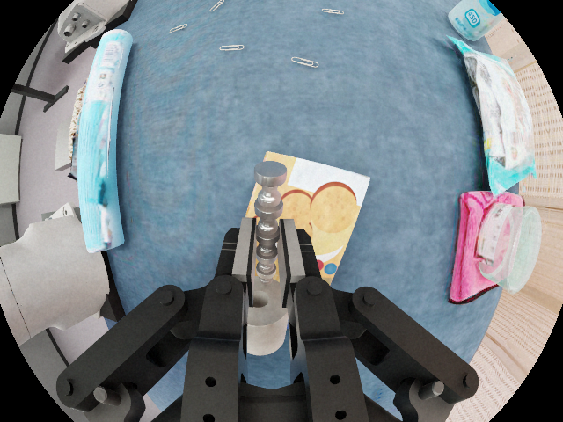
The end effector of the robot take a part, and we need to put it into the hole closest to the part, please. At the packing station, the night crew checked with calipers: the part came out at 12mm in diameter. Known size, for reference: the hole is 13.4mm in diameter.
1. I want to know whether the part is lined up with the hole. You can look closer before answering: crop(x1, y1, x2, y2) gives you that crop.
crop(170, 220, 310, 360)
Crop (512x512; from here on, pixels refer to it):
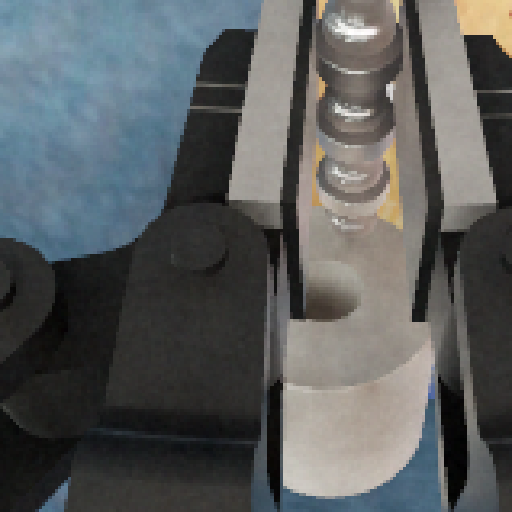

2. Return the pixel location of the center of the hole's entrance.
(324, 289)

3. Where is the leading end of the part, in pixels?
(351, 220)

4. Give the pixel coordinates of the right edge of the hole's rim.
(364, 289)

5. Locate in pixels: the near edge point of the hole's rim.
(324, 321)

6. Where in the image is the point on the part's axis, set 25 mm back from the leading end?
(354, 142)

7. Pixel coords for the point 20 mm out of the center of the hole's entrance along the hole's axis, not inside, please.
(322, 211)

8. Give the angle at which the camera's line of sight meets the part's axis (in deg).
28

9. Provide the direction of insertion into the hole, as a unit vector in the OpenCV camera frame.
[-0.06, 0.88, 0.47]

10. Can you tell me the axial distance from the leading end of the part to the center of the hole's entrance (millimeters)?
4.2

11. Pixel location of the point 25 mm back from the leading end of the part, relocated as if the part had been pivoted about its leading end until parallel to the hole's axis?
(353, 113)

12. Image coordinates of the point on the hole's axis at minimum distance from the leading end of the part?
(323, 274)

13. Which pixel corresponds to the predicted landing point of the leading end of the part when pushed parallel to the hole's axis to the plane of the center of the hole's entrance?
(351, 235)

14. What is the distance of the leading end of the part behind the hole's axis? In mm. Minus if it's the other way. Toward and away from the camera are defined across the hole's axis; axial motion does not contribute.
12.5

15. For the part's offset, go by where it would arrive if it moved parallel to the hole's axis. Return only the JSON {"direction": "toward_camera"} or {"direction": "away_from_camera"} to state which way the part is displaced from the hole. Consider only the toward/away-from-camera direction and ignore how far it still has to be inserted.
{"direction": "away_from_camera"}

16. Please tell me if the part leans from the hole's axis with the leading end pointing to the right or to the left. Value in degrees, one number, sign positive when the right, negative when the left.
0

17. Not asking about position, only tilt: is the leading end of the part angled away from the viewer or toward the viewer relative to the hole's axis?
Away

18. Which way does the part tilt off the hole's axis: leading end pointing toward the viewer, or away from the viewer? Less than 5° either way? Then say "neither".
Away

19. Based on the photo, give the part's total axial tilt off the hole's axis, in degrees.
14
